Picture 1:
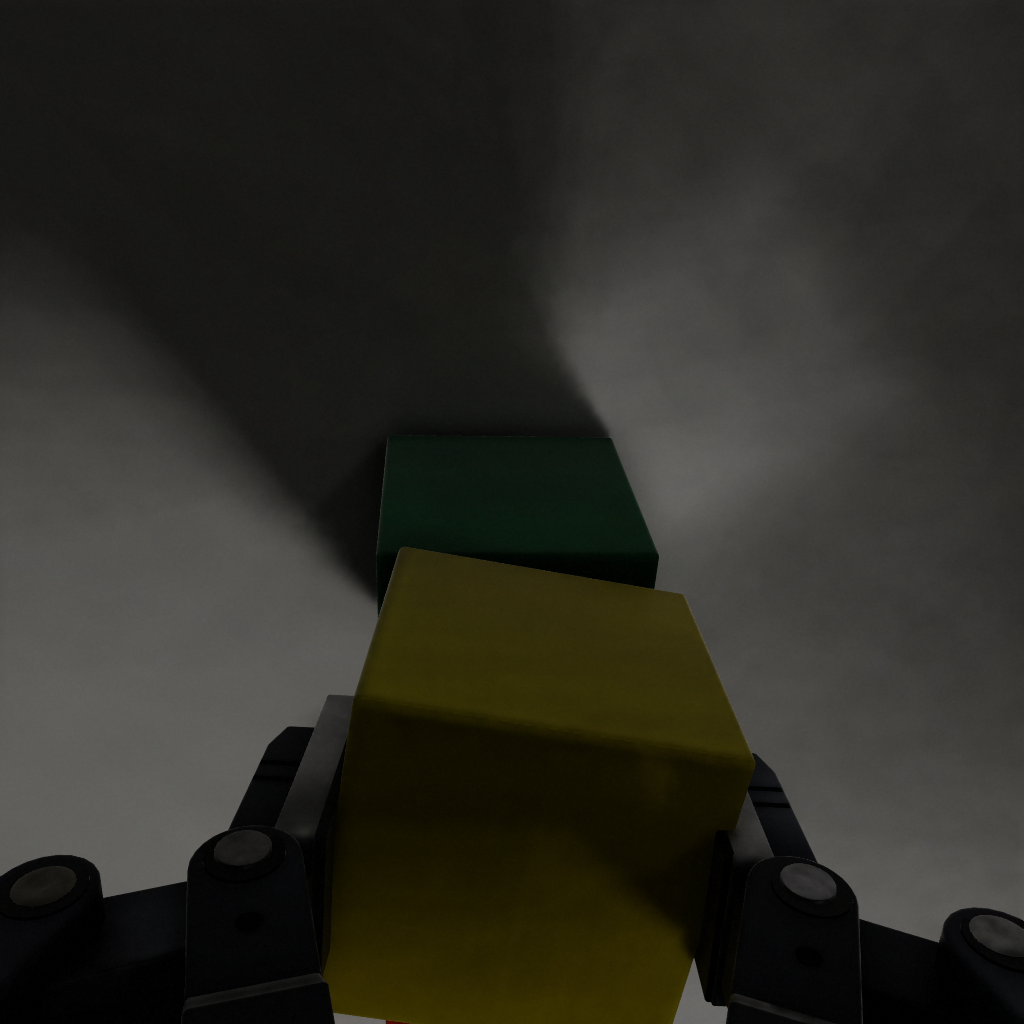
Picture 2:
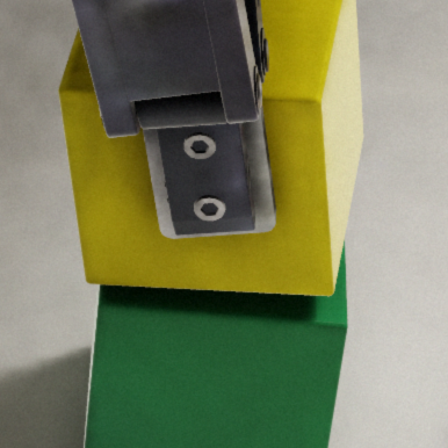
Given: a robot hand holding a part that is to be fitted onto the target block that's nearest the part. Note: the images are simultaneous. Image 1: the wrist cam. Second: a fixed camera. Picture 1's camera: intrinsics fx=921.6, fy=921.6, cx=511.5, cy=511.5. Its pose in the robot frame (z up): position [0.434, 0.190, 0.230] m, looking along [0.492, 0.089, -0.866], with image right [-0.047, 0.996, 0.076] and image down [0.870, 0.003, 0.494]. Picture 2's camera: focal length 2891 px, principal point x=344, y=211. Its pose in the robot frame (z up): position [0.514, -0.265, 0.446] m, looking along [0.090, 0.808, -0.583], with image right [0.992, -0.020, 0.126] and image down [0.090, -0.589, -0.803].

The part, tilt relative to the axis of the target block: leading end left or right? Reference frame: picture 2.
Right

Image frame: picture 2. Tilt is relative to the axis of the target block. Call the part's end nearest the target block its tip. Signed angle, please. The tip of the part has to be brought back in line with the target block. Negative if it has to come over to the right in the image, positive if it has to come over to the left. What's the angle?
10°

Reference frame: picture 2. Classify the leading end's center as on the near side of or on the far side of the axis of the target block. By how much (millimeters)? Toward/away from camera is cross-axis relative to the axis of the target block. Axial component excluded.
0 mm

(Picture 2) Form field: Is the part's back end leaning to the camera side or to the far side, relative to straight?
The back end leans 5° to the camera side.

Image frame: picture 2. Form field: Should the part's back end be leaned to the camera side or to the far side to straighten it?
The back end should be leaned 5° to the far side.

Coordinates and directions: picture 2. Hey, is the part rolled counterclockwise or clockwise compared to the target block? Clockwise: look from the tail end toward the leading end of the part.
Clockwise

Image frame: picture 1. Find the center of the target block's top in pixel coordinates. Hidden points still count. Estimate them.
x=513, y=668

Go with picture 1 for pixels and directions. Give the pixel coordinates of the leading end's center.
x=517, y=694

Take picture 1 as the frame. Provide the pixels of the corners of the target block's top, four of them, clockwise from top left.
x=374, y=554, x=662, y=554, x=630, y=763, x=380, y=769

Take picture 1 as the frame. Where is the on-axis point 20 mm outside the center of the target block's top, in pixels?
x=522, y=745

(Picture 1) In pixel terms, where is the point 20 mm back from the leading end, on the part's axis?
x=518, y=760

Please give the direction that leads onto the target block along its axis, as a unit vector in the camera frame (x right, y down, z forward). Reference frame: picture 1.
[-0.08, -0.49, 0.87]

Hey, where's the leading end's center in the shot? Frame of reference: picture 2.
x=228, y=209

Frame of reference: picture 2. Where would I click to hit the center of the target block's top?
x=225, y=240

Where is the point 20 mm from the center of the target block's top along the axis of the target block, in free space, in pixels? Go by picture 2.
x=235, y=160

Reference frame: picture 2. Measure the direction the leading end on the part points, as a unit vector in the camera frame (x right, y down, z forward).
[0.05, 0.75, 0.65]

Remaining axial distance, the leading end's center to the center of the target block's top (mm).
8 mm

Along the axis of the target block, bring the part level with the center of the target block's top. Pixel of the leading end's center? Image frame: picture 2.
x=224, y=239

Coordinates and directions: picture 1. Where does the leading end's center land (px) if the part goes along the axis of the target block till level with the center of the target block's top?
x=514, y=667
